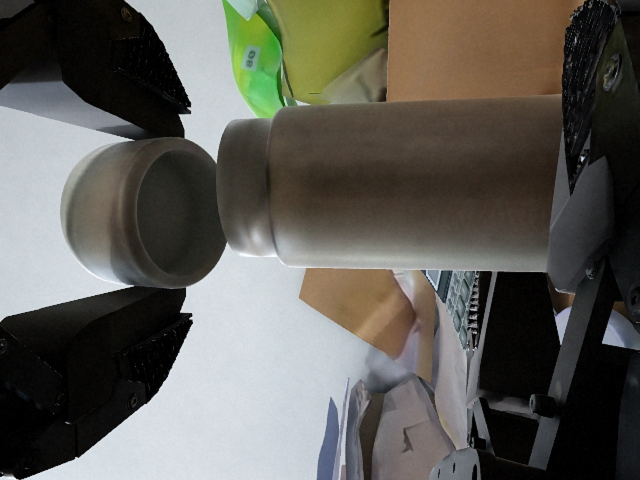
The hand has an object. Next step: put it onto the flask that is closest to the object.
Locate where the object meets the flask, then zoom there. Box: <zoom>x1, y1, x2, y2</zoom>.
<zoom>10, 40, 360, 390</zoom>
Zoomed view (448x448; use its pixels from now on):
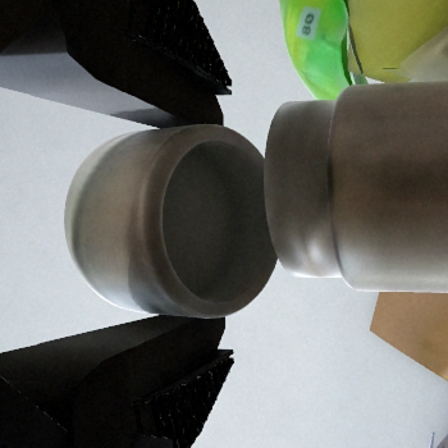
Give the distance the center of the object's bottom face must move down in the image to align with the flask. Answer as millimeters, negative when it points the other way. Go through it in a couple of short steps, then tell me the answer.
Leading end at (228, 222), flask at (297, 191)
Gap along the axis ≈ 23.3 mm
Pushed straight on, it lands at (297, 221)
Its miss has a component of 30.5 px down in the image
Scale that way ≈ 3.19 px/mm
Offset = 30.5 / 3.19 = 9.6 mm
So: -9.6
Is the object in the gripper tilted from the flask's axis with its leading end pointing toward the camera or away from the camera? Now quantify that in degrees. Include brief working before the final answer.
Leading end at (228, 222)
30 mm back along its center line: (159, 222)
If it were straight, that would be at (143, 223)
The difference has a component of 13.6 px away from the camera
At about 1.87 px/mm, that's 13.6 / 1.87 = 7.3 mm
Its rear end leans asin(7.3 / 30) = 14° that way, so its leading end points toward the camera
So: toward, 14°
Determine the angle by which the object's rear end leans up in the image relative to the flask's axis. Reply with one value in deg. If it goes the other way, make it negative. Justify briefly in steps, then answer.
Leading end at (228, 222)
30 mm back along its center line: (159, 222)
If it were straight, that would be at (143, 223)
The difference has a component of 0.1 px up in the image
At about 2.97 px/mm, that's 0.1 / 2.97 = 0.0 mm
Its rear end leans asin(0.0 / 30) = 0° that way
So: 0
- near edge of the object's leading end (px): (148, 226)
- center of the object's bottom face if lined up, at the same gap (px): (227, 192)
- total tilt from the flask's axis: 14°
